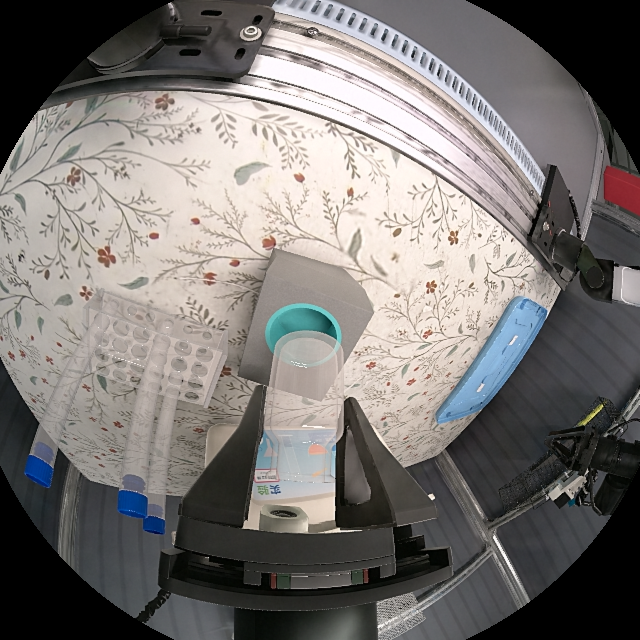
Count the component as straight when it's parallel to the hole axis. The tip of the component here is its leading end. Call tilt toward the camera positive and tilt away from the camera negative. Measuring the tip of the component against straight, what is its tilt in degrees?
+22.8°
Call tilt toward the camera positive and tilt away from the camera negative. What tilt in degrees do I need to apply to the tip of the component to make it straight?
-22.8°
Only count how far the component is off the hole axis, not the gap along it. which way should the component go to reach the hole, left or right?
left
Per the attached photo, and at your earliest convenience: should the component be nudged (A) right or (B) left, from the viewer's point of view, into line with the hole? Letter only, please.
B
